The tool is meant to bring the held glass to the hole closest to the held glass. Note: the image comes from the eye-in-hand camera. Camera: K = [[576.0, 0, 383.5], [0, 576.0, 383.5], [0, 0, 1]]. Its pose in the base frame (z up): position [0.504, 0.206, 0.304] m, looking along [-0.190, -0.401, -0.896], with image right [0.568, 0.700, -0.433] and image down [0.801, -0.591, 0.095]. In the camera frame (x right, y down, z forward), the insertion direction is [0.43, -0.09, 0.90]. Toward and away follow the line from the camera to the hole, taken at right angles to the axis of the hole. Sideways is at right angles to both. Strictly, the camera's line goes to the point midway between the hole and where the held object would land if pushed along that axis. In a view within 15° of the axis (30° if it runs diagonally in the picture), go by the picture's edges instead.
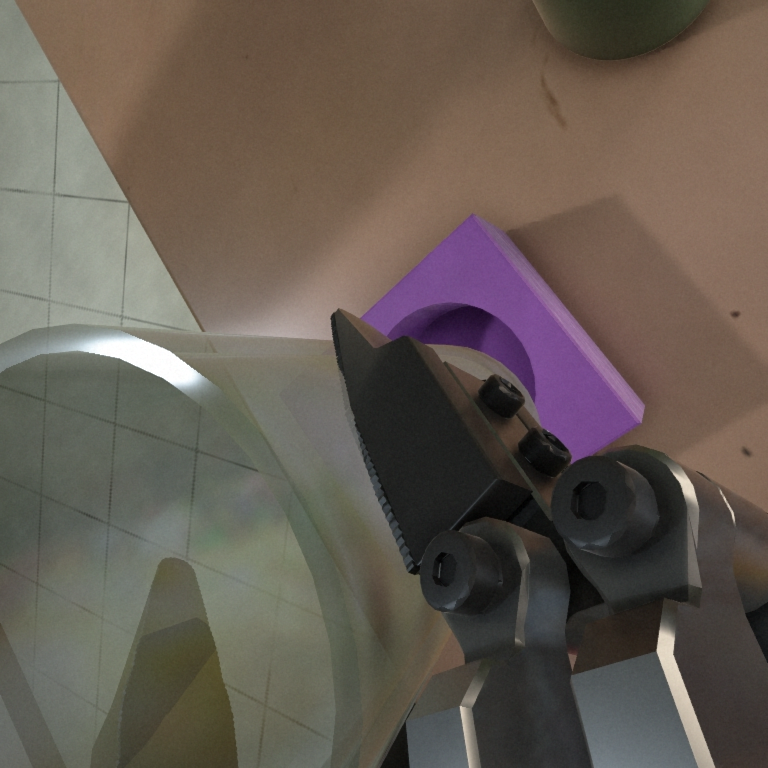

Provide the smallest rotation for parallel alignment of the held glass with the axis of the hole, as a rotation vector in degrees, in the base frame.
[2, 0, 0]
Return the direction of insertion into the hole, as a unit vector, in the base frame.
[0.00, 0.00, -1.00]
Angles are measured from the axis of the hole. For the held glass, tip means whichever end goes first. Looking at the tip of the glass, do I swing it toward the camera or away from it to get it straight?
Toward
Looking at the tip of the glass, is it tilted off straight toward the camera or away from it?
Away
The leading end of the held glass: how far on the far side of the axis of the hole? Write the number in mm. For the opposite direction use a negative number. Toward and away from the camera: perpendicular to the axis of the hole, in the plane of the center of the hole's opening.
-5
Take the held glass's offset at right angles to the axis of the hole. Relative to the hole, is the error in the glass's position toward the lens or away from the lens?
Toward the lens
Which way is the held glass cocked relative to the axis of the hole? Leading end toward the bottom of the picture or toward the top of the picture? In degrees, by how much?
0°
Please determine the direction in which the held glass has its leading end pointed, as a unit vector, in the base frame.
[0.00, -0.03, -1.00]
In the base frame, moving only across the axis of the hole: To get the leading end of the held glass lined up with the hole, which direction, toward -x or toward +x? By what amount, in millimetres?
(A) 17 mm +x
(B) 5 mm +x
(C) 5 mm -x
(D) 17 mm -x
D
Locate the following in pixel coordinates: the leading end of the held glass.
[446, 439]
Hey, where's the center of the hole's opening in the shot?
[448, 389]
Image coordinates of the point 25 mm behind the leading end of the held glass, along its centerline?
[420, 453]
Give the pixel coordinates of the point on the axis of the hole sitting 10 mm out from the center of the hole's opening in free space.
[439, 392]
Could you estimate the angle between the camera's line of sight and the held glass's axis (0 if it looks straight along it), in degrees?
21
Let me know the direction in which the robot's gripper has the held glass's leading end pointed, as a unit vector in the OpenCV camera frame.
[0.41, -0.08, 0.91]
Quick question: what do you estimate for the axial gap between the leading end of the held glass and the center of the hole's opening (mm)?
34
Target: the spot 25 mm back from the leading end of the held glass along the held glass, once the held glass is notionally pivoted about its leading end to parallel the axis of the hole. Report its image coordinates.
[418, 454]
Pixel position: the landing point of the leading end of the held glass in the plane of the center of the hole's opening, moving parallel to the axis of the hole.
[476, 423]
